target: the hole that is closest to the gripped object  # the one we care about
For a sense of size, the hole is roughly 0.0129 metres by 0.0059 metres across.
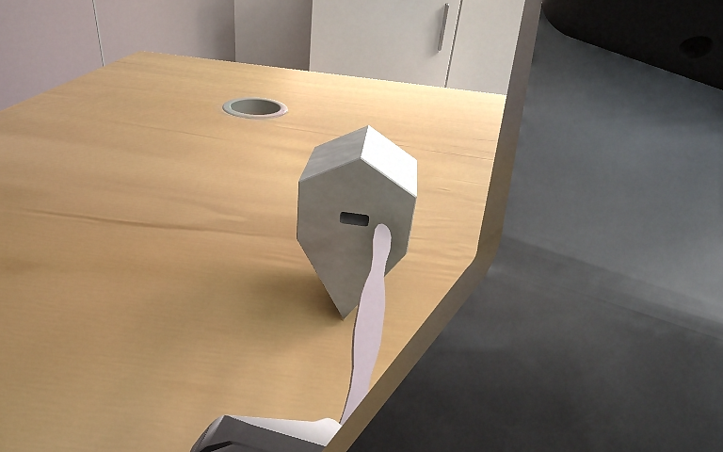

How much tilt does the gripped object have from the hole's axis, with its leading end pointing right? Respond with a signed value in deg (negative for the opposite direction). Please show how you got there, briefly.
Leading end at (384, 225)
50 mm back along its center line: (372, 302)
If it were straight, that would be at (376, 300)
The difference has a component of 3.5 px left
At about 2.98 px/mm, that's 3.5 / 2.98 = 1.2 mm
Its rear end leans asin(1.2 / 50) = 1° that way, so its leading end points right
So: 1

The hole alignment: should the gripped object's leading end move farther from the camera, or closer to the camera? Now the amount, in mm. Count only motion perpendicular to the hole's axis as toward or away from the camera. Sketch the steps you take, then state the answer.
Leading end at (384, 225), hole at (354, 219)
Gap along the axis ≈ 6.4 mm
Pushed straight in, it lands at (385, 217)
Its miss has a component of 6.3 px closer to the camera
Scale that way ≈ 2.01 px/mm
Offset = 6.3 / 2.01 = 3.1 mm
So: Farther, 3.1 mm

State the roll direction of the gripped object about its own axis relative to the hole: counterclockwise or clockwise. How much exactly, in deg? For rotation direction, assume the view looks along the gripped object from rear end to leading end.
Clockwise, 23°

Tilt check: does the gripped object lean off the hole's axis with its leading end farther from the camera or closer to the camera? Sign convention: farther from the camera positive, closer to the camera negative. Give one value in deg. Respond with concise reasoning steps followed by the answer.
Leading end at (384, 225)
50 mm back along its center line: (372, 302)
If it were straight, that would be at (376, 300)
The difference has a component of 3.3 px farther from the camera
At about 2.35 px/mm, that's 3.3 / 2.35 = 1.4 mm
Its rear end leans asin(1.4 / 50) = 2° that way, so its leading end points closer to the camera
So: -2

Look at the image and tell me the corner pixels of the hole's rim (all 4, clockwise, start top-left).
(340, 211), (369, 215), (368, 226), (339, 223)

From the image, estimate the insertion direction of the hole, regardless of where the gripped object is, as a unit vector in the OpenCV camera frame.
[0.09, -0.50, 0.86]

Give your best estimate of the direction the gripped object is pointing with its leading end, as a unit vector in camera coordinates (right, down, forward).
[0.12, -0.52, 0.84]

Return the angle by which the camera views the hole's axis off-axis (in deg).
30°
